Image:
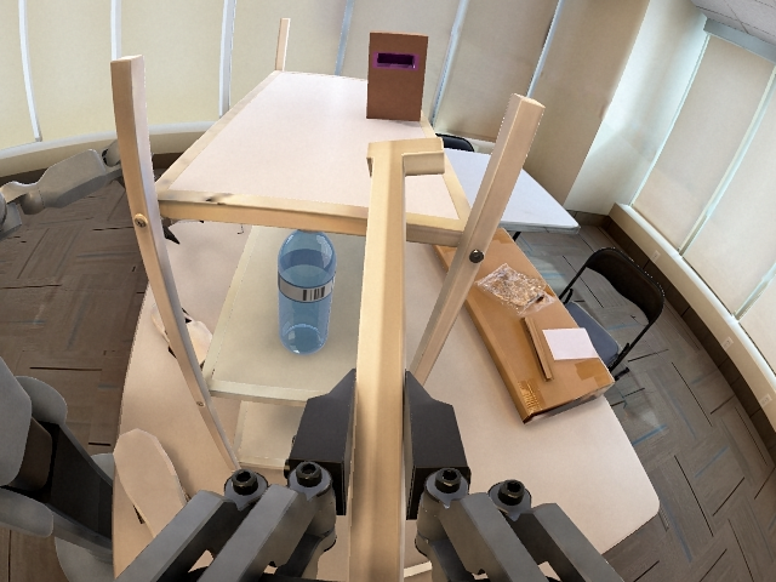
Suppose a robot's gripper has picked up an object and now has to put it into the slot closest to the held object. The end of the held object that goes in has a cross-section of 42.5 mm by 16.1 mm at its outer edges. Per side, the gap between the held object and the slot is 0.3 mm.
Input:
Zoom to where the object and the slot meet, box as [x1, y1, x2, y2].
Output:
[130, 0, 590, 460]
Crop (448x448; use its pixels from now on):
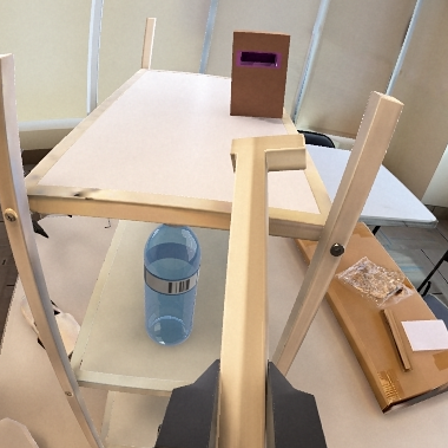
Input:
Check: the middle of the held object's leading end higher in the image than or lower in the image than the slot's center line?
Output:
Lower
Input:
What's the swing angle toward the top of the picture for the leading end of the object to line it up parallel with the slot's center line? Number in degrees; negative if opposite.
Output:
-13
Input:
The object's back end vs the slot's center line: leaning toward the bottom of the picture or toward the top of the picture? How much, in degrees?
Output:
13° down
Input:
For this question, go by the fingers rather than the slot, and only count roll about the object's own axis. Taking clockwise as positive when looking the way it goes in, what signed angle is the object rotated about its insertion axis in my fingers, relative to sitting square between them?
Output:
-10°
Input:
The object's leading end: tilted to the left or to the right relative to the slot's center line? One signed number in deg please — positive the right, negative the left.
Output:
2
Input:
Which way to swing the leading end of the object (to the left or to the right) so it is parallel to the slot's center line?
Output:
Left
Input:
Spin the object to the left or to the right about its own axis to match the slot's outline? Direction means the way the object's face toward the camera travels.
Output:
Right
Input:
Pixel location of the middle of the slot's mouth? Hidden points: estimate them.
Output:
[258, 59]
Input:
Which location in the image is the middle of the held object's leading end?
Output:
[268, 145]
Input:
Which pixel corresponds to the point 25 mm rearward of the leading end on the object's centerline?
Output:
[269, 171]
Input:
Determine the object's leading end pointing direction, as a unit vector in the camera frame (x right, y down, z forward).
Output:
[0.02, -0.83, 0.55]
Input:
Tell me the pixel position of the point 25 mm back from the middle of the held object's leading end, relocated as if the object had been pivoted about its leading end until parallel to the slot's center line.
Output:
[270, 162]
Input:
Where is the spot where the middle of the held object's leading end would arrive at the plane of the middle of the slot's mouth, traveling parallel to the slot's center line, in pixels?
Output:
[259, 74]
